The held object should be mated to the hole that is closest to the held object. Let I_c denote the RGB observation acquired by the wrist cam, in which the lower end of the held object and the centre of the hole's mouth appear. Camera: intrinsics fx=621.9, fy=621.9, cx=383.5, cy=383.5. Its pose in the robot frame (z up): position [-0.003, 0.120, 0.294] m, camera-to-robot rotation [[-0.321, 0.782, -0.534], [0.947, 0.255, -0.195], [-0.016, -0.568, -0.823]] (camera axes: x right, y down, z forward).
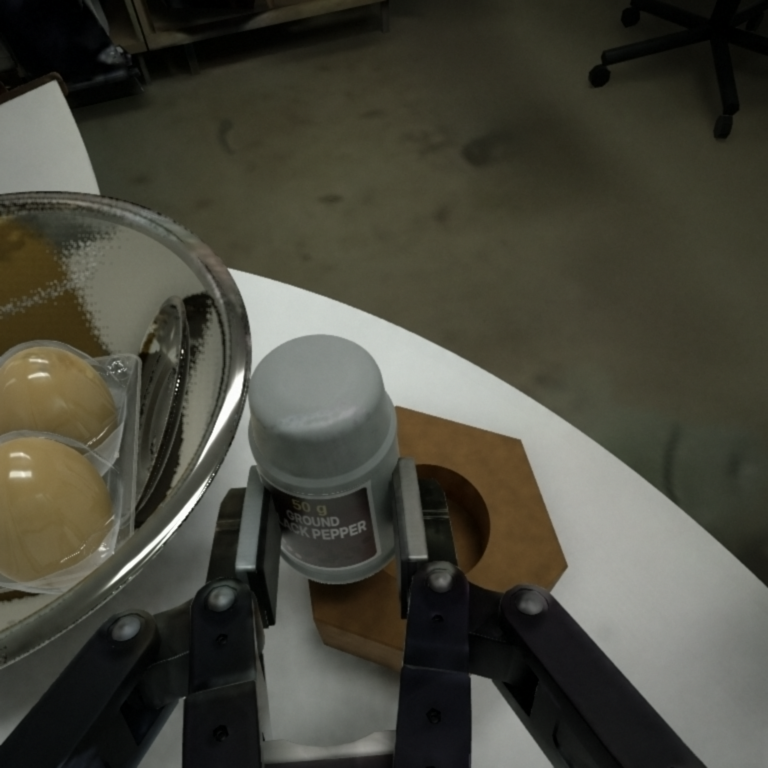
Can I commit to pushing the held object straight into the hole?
No. Tilt the held object's top 4 degrees to the near side, pivoting on its lower end. Shift the held object 28.5 mm right and 6.9 mm to the far side. Then push it straight in.
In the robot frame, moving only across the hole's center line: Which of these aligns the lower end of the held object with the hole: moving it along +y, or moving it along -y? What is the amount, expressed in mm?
24.2 mm +y
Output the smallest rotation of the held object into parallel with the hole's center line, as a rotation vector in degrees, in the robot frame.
[-2, 4, 0]
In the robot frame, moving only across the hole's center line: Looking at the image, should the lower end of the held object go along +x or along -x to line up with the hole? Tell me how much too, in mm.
16.5 mm -x
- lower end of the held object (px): (340,516)
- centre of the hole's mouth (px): (425,521)
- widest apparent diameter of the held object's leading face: 141 px
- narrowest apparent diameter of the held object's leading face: 126 px
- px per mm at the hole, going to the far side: 2.7
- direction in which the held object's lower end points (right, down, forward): [0.03, 0.63, 0.78]
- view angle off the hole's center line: 22 degrees
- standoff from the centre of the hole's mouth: 23.6 mm
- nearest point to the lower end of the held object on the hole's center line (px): (428,493)
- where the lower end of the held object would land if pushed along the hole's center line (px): (345,543)
